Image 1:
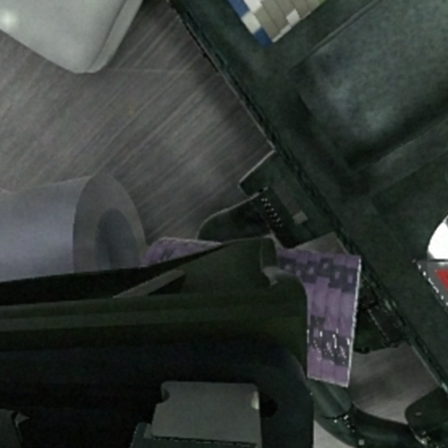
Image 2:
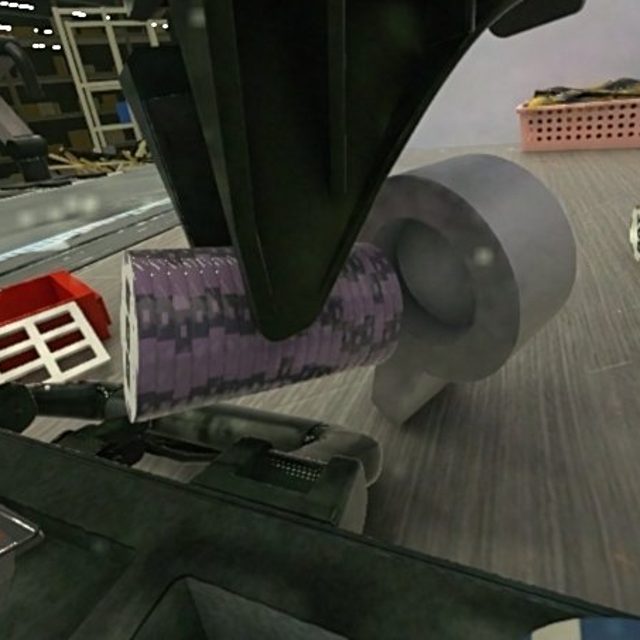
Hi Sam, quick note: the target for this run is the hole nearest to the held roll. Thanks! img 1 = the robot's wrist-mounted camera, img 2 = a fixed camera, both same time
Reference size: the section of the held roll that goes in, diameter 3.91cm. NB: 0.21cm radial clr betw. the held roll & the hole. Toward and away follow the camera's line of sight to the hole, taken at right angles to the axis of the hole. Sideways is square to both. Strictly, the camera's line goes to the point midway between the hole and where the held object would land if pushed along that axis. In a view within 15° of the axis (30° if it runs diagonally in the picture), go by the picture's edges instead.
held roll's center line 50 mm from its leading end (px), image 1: x=296, y=309
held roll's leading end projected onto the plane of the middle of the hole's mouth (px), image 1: x=132, y=290
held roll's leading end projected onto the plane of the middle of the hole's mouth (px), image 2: x=390, y=289
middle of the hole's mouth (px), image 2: x=417, y=282
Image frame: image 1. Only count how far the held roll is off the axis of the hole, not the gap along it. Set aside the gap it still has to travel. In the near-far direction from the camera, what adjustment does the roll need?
Move it nearer the camera.
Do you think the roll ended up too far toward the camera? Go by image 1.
No
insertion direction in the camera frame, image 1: [-0.94, 0.13, 0.30]
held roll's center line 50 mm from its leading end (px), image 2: x=203, y=324
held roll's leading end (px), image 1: x=161, y=287
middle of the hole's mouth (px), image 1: x=121, y=264
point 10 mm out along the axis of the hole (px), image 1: x=146, y=261
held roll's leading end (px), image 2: x=365, y=302
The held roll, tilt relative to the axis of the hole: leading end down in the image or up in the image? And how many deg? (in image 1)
up, 13 degrees
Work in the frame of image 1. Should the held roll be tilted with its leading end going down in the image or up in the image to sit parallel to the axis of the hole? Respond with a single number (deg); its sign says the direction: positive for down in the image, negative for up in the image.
13
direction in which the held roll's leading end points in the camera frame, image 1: [-0.86, -0.08, 0.50]
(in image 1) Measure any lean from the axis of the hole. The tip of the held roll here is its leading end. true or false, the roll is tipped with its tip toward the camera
false
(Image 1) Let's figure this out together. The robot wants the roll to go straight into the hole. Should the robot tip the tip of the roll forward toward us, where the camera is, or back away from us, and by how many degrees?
Forward toward us, 12 degrees.
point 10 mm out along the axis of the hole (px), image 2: x=395, y=295
